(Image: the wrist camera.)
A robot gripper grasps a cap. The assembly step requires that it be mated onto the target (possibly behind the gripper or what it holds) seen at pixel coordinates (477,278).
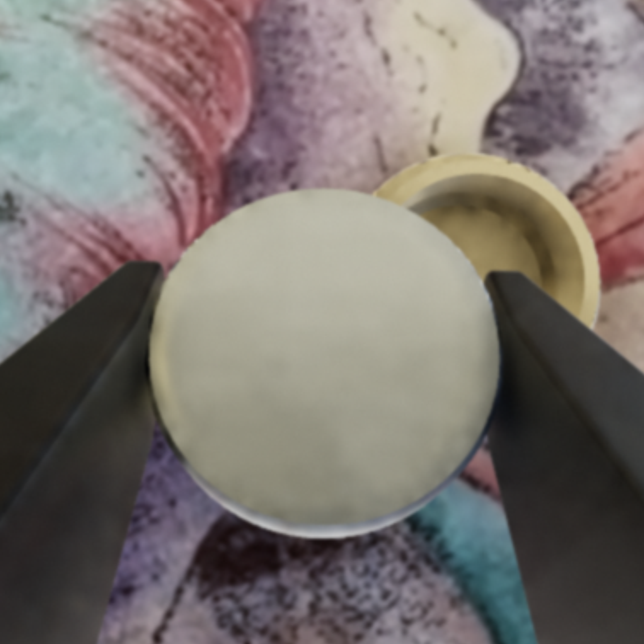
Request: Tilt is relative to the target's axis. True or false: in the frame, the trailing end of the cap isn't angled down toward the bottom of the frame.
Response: True
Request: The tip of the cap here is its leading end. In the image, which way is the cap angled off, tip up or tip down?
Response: Tip down
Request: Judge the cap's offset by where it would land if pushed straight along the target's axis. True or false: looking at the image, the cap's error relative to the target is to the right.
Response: False
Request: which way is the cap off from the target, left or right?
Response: left
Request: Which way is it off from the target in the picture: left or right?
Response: Left
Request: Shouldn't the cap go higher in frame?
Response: Yes
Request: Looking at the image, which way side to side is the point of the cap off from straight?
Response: Left
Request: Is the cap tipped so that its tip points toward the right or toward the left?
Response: Its tip points toward the left.
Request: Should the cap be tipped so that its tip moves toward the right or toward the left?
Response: Its tip should move toward the right.
